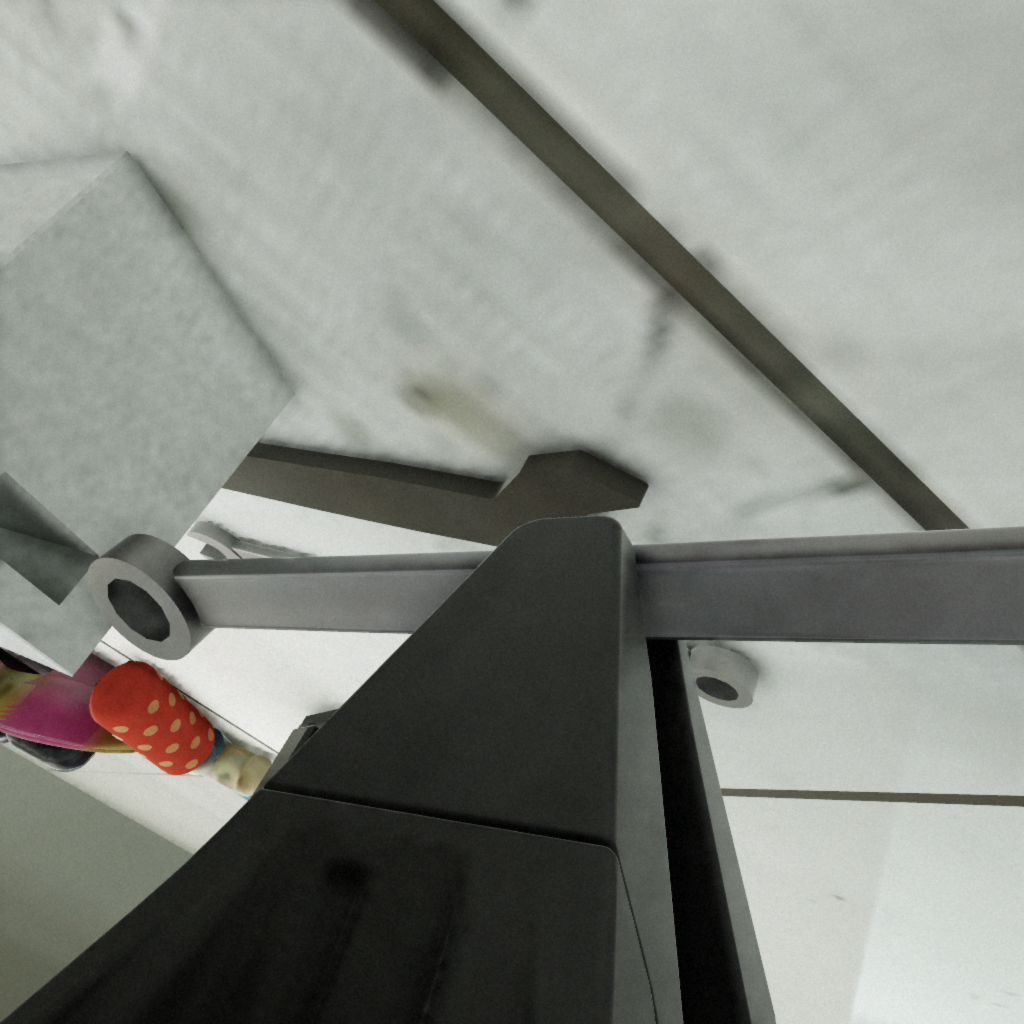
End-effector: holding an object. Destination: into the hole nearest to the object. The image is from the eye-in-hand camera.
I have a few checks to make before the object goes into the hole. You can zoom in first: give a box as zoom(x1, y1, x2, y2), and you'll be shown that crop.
zoom(0, 390, 550, 940)
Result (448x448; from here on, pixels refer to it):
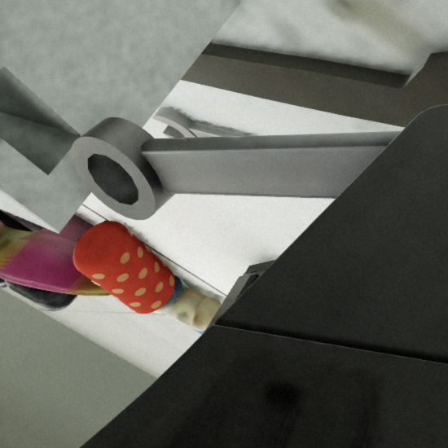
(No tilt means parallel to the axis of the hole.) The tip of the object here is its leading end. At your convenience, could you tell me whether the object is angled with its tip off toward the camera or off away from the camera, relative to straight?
Away
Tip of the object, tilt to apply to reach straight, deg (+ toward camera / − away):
5°
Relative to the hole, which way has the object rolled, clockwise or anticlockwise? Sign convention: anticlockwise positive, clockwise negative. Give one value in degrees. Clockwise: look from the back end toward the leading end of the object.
-18
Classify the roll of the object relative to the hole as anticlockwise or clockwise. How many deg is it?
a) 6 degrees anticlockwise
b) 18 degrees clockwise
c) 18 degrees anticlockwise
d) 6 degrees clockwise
b
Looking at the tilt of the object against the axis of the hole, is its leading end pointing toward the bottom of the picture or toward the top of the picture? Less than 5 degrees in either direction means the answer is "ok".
down
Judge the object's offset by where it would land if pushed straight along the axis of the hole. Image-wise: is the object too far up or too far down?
Too far down
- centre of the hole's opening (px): (26, 122)
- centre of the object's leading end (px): (94, 169)
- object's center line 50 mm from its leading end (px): (309, 166)
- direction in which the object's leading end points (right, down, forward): [-0.85, 0.06, 0.53]
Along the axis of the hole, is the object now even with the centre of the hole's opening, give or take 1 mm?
no
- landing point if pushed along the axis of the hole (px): (23, 146)
